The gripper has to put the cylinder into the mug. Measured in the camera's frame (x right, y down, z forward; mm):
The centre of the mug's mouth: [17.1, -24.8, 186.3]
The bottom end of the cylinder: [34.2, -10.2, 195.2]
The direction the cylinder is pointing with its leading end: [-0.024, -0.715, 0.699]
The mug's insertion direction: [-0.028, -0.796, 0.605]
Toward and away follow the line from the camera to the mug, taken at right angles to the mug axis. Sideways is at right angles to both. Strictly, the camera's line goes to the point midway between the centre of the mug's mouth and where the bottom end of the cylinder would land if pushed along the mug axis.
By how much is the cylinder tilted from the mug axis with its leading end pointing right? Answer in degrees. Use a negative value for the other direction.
-1

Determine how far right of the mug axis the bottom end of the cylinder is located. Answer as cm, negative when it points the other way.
1.33

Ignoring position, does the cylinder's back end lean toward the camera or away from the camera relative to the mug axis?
toward

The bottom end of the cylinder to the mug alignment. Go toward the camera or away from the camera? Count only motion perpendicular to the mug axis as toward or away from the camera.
toward
